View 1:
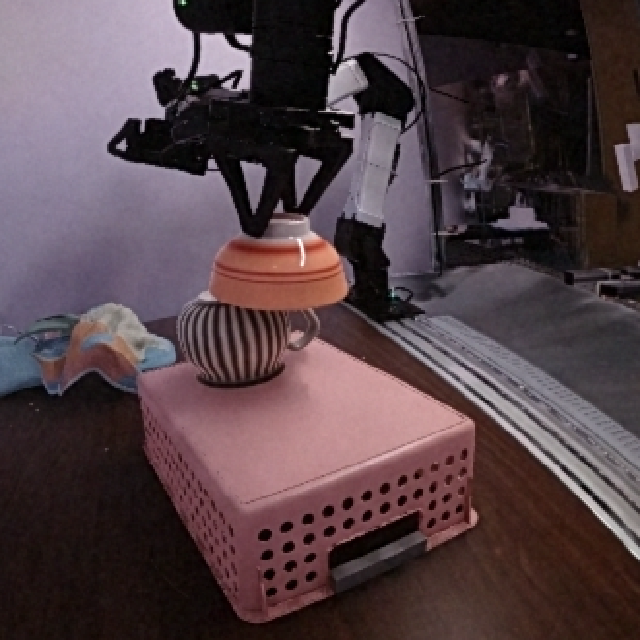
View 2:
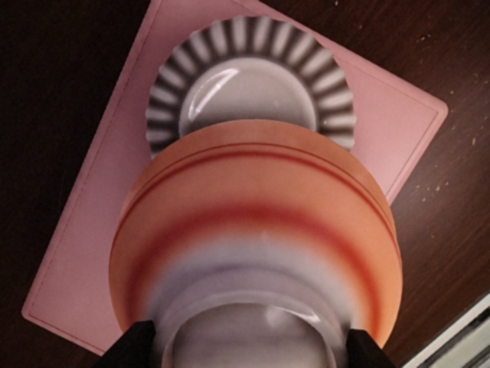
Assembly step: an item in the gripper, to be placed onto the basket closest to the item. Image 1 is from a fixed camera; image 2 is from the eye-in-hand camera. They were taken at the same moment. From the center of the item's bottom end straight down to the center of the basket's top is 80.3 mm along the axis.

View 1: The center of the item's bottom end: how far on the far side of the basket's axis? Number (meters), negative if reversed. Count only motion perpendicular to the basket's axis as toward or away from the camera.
0.0288

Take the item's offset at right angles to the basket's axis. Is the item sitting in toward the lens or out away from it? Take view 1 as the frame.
out

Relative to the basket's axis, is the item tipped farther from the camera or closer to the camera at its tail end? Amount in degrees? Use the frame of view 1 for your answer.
closer, 5°

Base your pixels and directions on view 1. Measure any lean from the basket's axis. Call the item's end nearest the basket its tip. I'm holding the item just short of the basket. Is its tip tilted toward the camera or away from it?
Away from the camera.
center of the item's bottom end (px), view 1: [278, 287]
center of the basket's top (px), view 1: [280, 391]
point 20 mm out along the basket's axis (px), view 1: [277, 369]
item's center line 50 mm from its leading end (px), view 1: [276, 228]
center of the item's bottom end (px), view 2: [254, 256]
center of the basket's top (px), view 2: [214, 222]
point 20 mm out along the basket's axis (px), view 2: [209, 232]
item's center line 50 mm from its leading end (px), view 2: [249, 349]
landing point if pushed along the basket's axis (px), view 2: [257, 208]
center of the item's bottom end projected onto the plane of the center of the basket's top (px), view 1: [289, 376]
